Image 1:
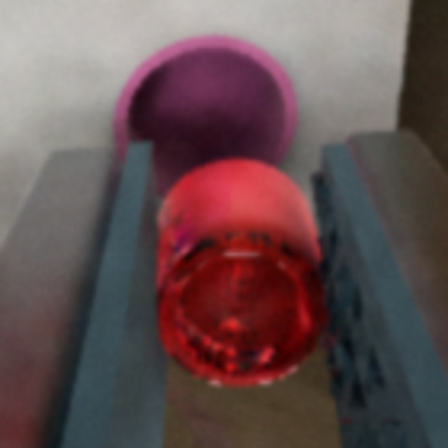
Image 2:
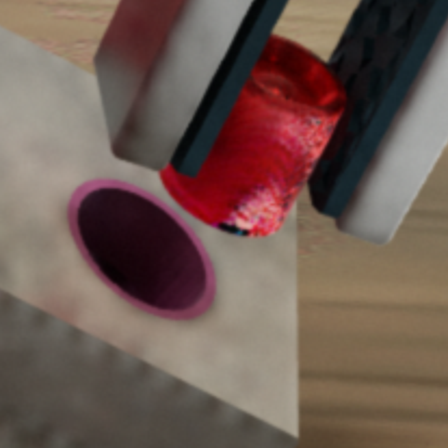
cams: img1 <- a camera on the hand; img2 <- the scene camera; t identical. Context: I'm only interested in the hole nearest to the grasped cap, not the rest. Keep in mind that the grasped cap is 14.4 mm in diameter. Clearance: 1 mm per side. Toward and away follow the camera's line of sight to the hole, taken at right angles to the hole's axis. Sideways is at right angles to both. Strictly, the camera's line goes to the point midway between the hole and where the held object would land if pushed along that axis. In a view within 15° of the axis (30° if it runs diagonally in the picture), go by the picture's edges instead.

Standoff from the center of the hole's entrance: 14 mm

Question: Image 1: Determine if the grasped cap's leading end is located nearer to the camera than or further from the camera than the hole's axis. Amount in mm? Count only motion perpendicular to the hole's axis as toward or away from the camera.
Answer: Further, 4 mm

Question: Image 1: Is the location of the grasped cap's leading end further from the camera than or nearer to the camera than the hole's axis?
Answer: Further
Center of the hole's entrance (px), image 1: (206, 124)
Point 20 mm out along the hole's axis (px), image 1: (245, 227)
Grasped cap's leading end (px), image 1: (235, 231)
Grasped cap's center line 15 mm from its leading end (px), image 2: (282, 80)

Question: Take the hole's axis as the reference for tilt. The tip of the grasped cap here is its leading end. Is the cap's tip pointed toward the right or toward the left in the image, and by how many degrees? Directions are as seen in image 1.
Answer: Toward the right, 6°
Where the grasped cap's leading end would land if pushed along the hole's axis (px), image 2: (144, 275)
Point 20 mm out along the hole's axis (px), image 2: (250, 130)
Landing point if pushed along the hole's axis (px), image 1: (209, 159)
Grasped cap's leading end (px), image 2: (219, 193)
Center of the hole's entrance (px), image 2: (142, 248)

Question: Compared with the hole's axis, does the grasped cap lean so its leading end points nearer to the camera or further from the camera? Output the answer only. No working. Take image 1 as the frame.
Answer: Further

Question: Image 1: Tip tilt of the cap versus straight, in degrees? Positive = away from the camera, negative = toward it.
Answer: +10°
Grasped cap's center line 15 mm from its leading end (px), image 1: (240, 308)
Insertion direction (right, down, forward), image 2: [-0.58, 0.63, 0.52]
